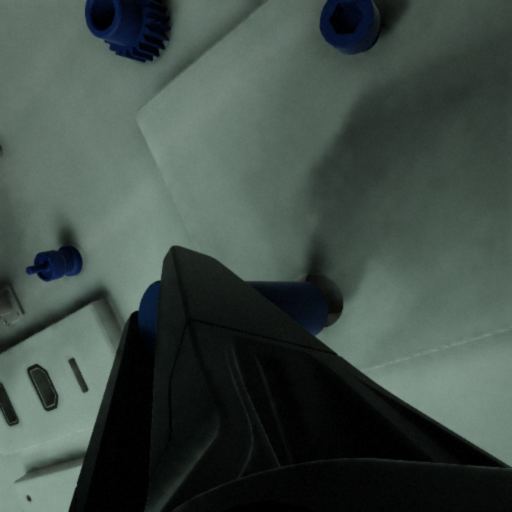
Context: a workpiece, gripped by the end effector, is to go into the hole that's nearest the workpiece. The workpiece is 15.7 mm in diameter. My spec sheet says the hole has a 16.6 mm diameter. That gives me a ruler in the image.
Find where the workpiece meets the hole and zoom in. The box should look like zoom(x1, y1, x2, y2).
zoom(250, 240, 360, 350)
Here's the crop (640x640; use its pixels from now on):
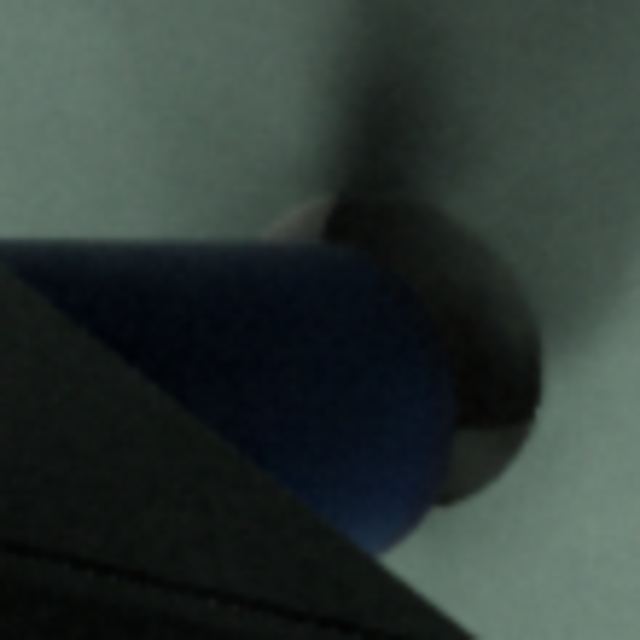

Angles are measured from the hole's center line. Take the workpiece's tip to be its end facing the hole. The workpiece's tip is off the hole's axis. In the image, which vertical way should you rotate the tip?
Up

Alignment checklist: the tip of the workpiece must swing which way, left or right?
left

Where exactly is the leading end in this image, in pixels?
[324, 404]

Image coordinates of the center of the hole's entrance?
[379, 354]

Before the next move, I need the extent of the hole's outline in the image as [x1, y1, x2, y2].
[227, 193, 541, 510]

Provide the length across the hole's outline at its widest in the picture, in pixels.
333

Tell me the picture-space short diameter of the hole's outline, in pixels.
294

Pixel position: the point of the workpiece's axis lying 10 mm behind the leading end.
[193, 413]

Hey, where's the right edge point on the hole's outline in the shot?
[541, 378]

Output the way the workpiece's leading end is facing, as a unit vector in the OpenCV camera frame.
[0.68, 0.05, 0.73]

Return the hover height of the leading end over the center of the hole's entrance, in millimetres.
8.0

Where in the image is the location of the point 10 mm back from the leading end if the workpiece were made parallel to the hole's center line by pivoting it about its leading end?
[247, 470]

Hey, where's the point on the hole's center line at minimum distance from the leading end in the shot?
[325, 400]

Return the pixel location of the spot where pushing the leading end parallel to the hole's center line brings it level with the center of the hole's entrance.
[378, 357]
